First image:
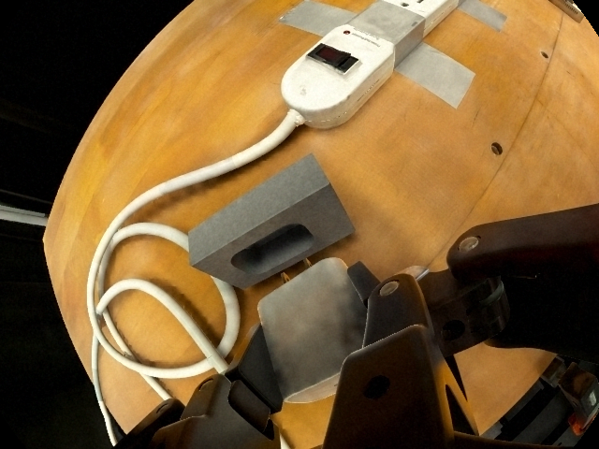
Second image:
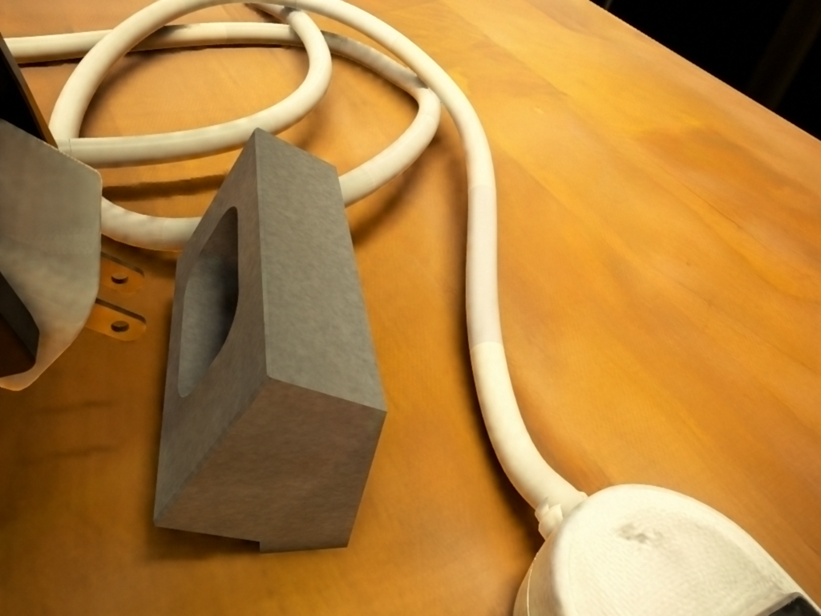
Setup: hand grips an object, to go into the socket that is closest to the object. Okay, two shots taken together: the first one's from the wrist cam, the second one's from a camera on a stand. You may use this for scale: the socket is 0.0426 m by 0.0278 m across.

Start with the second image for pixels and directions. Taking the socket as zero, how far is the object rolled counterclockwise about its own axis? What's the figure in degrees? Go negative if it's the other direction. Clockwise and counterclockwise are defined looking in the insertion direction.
0
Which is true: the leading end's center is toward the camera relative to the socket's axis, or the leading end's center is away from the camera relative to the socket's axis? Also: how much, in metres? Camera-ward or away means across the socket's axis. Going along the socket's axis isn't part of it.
toward, 0.005 m
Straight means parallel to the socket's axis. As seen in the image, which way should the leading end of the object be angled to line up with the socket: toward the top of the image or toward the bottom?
top
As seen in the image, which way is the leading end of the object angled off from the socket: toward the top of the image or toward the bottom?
bottom
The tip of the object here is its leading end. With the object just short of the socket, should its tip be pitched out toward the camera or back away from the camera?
Out toward the camera
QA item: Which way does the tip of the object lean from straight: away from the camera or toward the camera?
The tip leans 14° away from the camera.
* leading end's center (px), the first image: x=295, y=267
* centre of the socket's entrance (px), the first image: x=273, y=251
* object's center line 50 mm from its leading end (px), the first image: x=336, y=362
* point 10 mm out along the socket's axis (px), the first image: x=278, y=268
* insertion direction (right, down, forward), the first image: [-0.30, -0.75, 0.59]
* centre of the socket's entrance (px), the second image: x=208, y=296
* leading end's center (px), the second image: x=140, y=307
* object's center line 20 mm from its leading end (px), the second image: x=36, y=264
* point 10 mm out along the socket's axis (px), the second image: x=161, y=280
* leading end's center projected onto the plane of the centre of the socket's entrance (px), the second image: x=203, y=327
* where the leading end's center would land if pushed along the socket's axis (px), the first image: x=287, y=245
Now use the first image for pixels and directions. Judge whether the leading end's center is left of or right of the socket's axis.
right
